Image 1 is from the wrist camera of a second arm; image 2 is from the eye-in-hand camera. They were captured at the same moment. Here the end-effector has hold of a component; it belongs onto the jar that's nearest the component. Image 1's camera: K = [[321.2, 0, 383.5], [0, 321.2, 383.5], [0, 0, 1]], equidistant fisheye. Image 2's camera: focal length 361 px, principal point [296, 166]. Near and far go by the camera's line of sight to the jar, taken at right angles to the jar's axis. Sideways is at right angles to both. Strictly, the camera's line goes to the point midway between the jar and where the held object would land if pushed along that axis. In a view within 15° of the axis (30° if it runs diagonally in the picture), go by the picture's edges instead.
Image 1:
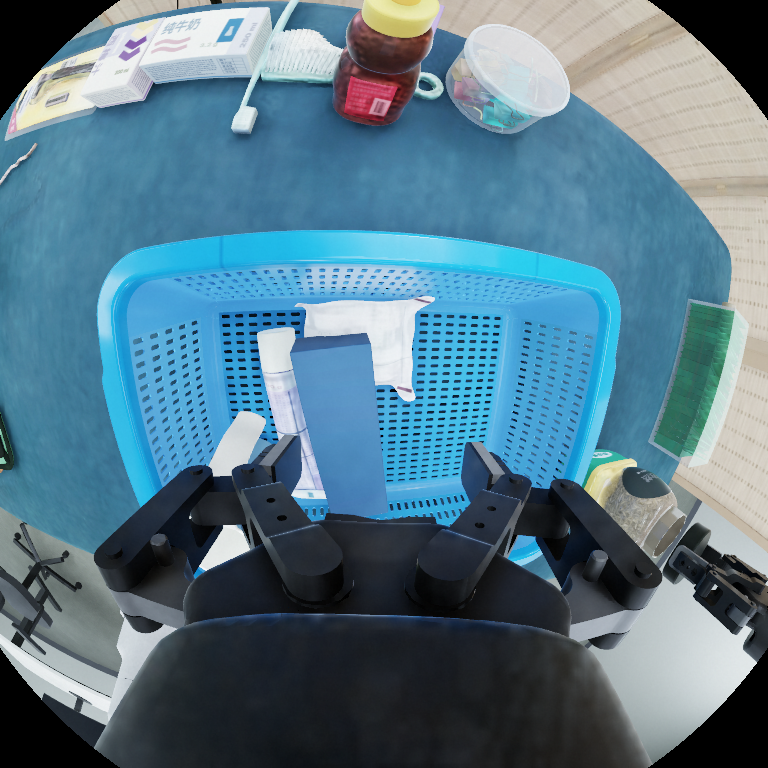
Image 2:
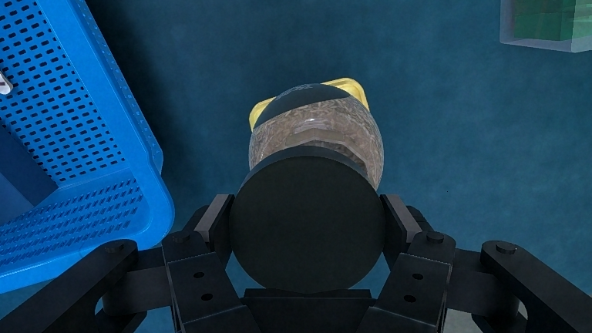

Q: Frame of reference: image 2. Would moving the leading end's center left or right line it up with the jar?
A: right
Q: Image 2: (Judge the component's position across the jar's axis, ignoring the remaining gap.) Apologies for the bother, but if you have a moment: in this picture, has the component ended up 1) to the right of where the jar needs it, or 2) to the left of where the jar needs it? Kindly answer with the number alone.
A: 2
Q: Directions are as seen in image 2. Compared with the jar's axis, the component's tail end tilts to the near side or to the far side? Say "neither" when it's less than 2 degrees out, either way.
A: near side
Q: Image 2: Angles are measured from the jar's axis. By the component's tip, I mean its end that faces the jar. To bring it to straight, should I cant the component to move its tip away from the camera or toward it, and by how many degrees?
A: Tip toward the camera, 5°
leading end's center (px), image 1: [681, 549]
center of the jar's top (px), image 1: [670, 536]
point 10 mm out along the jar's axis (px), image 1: [676, 541]
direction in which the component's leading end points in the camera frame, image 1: [-0.20, -0.23, 0.95]
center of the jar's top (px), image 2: [318, 190]
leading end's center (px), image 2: [306, 213]
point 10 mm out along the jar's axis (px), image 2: [319, 200]
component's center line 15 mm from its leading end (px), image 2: [306, 228]
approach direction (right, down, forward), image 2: [0.02, -0.38, 0.93]
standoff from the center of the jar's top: 21.0 mm
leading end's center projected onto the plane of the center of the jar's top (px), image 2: [306, 192]
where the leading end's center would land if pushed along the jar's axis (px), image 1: [668, 537]
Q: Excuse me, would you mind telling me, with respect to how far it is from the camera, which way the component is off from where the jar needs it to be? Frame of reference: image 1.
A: Too near the camera
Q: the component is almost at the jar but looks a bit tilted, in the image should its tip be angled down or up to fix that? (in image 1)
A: its tip should be angled up.
